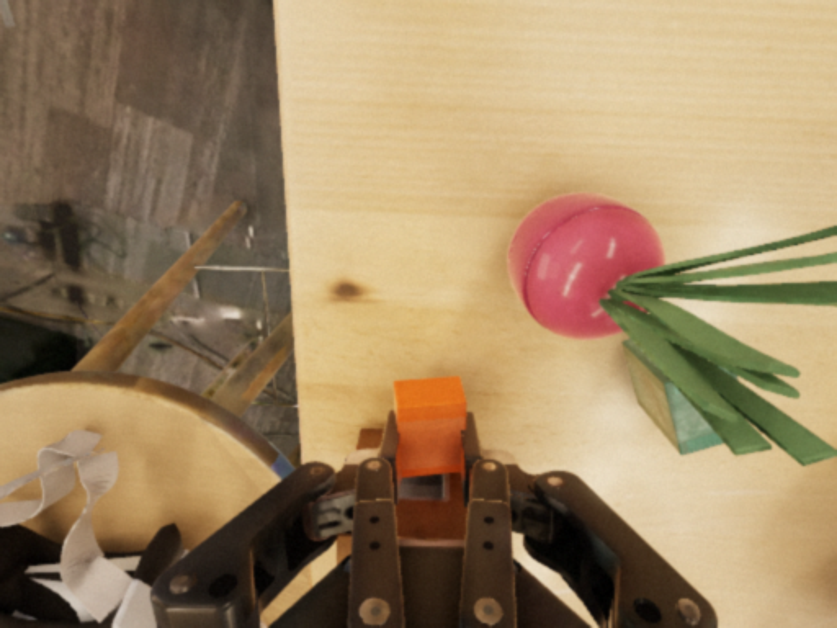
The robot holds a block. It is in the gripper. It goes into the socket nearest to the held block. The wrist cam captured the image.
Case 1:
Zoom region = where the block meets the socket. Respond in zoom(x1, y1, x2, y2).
zoom(360, 330, 570, 540)
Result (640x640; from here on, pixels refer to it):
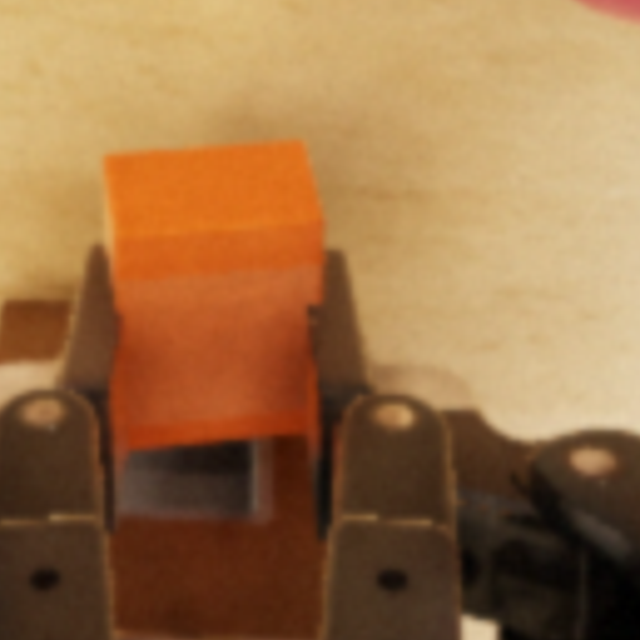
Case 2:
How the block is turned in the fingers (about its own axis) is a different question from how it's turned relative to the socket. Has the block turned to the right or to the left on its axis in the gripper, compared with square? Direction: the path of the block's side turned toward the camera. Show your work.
Across its leading end, its midline runs from (117, 403) to (310, 385)
Square in the fingers, that would run from (117, 392) to (312, 396)
So it's rolled about 8° to the right
Final answer: right
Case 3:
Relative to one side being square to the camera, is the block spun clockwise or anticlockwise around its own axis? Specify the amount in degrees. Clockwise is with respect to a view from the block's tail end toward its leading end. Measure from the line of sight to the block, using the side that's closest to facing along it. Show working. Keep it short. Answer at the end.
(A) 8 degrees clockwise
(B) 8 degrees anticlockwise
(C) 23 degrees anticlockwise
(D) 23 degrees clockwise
Across its leading end, its midline runs from (117, 403) to (310, 385)
Square to the camera, that would run from (117, 392) to (312, 396)
So it's rolled about 8° anticlockwise
Final answer: B
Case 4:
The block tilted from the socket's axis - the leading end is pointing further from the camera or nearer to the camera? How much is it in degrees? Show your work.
Leading end at (214, 394)
30 mm back along its center line: (215, 229)
If it were straight, that would be at (228, 216)
The difference has a component of 12.5 px nearer to the camera
At about 3.99 px/mm, that's 12.5 / 3.99 = 3.1 mm
Its tail end leans asin(3.1 / 30) = 6° that way, so its leading end points further from the camera
Final answer: 6 degrees further
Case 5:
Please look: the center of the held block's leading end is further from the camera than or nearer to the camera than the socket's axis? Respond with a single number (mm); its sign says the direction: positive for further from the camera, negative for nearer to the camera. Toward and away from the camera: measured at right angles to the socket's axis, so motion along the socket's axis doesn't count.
4.5
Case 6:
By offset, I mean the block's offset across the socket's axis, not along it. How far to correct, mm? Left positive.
8.8 mm
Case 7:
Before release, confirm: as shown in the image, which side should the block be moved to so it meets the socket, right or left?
Left
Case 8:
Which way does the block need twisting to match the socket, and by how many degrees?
Clockwise, 7°
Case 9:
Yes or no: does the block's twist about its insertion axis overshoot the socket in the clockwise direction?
No
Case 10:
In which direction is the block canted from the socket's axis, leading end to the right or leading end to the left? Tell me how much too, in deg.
3 degrees right
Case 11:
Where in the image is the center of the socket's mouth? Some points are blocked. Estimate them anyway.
(150, 451)
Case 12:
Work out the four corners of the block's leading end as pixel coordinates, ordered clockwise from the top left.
(113, 356), (298, 340), (324, 435), (121, 454)
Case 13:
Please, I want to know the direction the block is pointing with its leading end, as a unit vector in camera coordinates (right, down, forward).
[0.01, 0.90, 0.45]
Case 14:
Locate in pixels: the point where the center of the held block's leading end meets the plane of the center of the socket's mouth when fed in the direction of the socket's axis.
(211, 433)
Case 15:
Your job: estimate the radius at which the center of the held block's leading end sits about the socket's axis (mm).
9.9
